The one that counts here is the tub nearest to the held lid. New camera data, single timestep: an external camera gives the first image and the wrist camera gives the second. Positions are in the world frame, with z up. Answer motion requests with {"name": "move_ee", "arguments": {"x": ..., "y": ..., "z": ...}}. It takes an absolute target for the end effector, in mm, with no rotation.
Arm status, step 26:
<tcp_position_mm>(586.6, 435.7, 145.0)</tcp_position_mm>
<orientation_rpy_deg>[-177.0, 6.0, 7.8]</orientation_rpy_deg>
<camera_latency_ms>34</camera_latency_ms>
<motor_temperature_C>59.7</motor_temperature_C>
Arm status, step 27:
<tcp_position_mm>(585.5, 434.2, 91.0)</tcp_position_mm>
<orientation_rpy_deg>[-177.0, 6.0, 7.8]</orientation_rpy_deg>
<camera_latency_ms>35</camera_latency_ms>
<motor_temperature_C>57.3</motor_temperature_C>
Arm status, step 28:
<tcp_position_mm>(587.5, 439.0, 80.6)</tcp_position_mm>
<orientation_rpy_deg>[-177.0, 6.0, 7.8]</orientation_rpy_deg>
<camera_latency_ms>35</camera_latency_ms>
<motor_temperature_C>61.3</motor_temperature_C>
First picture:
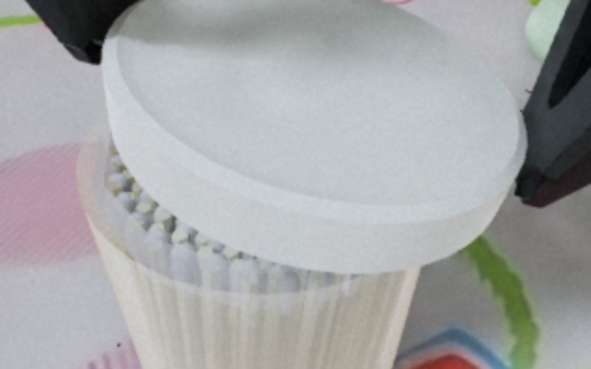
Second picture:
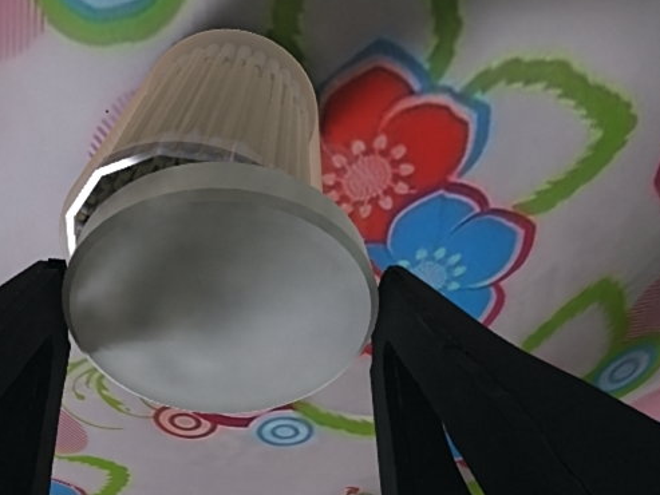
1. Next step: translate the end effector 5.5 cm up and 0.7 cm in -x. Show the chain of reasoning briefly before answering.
Now at (587.5, 439.0, 80.6)
Move by (-7.0, 0.0, 55.0)
x: 587.5 - 7.0 = 580.5
y: 439.0 + 0.0 = 439.0
z: 80.6 + 55.0 = 135.6
So: {"name": "move_ee", "arguments": {"x": 580.5, "y": 439.0, "z": 135.6}}
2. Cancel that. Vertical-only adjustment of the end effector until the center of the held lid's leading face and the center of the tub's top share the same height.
{"name": "move_ee", "arguments": {"x": 587.5, "y": 439.0, "z": 73.7}}
